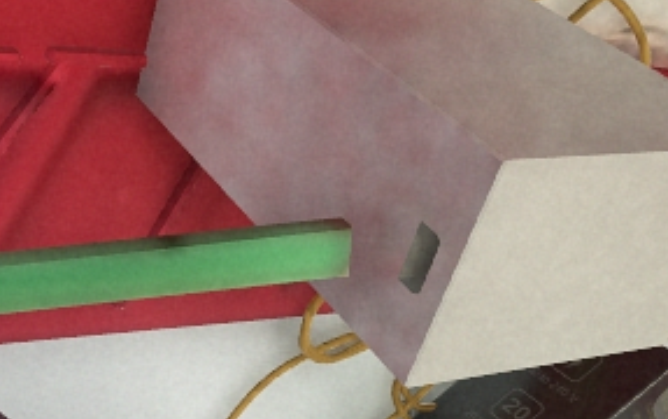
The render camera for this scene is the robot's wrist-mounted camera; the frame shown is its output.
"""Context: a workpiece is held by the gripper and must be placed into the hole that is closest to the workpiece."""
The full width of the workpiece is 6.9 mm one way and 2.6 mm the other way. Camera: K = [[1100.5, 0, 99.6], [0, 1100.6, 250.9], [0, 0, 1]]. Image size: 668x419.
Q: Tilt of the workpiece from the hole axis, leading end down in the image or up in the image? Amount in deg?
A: 0 deg
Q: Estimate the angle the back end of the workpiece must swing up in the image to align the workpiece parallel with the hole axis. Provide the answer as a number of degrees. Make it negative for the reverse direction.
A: 0
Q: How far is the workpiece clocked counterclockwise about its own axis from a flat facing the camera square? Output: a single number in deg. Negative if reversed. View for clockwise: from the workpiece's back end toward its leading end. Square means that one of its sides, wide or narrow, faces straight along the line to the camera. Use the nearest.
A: -33
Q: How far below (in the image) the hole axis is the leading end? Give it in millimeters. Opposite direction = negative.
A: -1.9
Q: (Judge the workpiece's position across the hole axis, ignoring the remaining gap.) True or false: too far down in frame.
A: False
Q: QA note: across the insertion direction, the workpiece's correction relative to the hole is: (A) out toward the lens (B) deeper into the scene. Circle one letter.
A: A
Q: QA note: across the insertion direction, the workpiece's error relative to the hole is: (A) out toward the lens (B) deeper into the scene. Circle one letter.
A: B
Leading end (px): (351, 250)
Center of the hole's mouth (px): (419, 259)
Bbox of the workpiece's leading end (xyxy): [339, 222, 361, 275]
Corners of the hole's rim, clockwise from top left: (421, 220), (442, 239), (417, 298), (397, 278)
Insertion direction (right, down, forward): [0.90, -0.08, 0.43]
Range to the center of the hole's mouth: 13.2 cm
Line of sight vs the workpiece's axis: 52 deg
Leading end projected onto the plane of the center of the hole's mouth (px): (386, 246)
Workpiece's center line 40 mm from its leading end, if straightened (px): (36, 279)
